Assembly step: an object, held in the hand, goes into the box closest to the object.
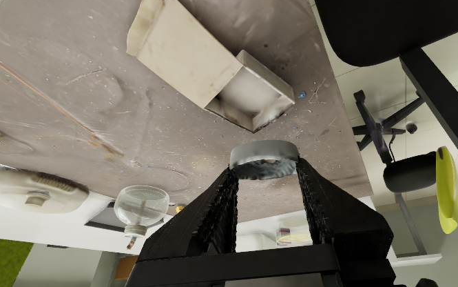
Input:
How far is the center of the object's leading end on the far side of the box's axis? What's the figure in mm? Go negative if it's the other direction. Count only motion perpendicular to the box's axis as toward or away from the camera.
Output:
+8

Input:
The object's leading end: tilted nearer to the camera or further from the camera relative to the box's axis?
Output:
Nearer

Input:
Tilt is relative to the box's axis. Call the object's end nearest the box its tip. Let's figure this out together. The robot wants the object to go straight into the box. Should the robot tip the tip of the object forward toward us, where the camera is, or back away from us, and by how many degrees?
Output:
Back away from us, 12 degrees.

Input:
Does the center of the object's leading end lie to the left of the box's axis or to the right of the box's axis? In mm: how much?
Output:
Right, 11 mm

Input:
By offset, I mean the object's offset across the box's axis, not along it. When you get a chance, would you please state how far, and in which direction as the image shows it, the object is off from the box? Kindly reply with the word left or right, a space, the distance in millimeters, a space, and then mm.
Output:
right 11 mm

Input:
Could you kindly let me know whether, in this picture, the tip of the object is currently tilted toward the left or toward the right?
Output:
The tip is tilted toward the left.

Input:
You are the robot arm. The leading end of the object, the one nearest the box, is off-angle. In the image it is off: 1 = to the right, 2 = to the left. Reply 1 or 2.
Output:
2

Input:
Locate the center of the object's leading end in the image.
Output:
[265, 152]

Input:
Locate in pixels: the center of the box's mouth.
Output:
[248, 105]

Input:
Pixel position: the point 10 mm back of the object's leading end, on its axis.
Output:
[266, 166]

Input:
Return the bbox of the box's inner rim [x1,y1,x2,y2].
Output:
[203, 66, 294, 133]

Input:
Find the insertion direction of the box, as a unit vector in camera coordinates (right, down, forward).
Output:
[-0.05, -0.81, 0.58]

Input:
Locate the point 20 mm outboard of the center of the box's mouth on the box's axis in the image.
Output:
[249, 125]

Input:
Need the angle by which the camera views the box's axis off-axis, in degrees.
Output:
45°

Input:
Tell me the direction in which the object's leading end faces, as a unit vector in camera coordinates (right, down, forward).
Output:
[-0.09, -0.91, 0.40]

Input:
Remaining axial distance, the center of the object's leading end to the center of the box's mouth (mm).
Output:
39 mm

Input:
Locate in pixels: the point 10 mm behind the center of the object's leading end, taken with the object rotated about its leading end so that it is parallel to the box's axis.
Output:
[265, 165]

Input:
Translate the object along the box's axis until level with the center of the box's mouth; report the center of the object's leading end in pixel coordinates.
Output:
[262, 111]
